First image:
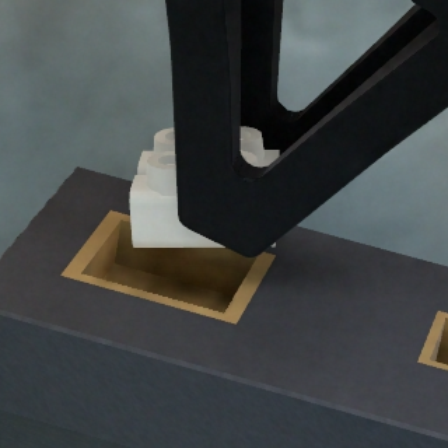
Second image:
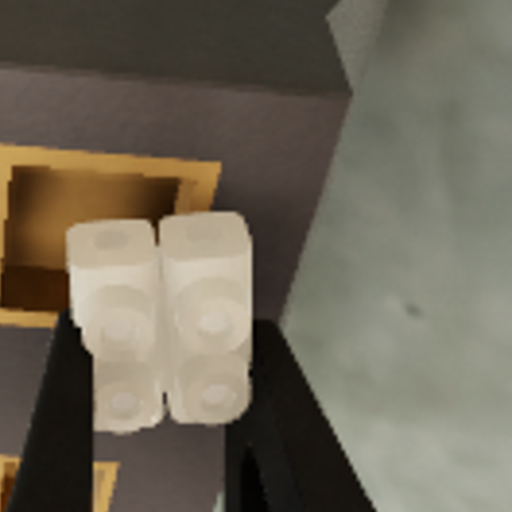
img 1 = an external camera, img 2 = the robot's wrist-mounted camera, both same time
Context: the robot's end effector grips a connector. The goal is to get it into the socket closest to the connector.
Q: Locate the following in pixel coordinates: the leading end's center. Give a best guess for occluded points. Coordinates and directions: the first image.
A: [209, 226]

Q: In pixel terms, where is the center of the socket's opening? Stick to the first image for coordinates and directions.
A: [171, 265]

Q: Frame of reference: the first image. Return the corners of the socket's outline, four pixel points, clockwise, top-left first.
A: [121, 219], [257, 257], [224, 313], [80, 273]

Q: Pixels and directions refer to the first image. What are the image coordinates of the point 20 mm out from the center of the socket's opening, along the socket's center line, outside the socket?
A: [189, 159]

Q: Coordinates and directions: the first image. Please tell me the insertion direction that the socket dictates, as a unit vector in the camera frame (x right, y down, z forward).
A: [-0.17, 0.87, 0.47]

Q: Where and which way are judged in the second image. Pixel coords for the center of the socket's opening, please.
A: [92, 248]

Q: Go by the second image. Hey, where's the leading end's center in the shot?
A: [157, 298]

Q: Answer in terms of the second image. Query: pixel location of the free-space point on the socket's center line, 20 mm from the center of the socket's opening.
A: [94, 369]

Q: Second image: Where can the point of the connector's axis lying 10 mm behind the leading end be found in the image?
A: [165, 345]

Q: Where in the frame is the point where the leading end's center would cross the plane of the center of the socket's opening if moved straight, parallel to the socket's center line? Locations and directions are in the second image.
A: [155, 273]

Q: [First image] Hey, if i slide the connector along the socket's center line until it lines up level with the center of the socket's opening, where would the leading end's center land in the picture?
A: [204, 249]

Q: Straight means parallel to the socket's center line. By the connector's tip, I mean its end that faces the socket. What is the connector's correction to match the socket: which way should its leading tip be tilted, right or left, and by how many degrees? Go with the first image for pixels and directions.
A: Left, 12 degrees

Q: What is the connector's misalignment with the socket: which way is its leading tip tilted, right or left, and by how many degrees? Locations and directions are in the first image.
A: Right, 12 degrees

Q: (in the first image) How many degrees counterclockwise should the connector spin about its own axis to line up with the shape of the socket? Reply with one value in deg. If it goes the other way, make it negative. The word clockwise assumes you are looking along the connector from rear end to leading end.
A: -10

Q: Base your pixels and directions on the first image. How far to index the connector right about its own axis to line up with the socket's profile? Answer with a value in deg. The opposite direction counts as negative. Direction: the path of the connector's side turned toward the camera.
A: -10

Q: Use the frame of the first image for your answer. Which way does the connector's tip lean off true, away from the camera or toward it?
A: Toward

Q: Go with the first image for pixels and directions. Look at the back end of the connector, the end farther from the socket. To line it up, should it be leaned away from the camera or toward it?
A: Toward it

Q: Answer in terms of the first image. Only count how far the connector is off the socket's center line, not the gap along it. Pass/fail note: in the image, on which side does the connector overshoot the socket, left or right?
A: Right

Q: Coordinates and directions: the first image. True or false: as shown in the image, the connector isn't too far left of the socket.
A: True

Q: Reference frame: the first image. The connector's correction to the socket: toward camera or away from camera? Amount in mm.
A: Toward camera, 8 mm.

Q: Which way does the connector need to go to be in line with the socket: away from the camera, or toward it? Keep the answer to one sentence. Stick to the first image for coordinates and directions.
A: It needs to go toward the camera.

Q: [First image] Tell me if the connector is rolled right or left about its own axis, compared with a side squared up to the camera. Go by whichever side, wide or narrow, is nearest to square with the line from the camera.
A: left

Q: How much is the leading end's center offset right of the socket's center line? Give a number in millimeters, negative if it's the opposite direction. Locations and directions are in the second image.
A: 8
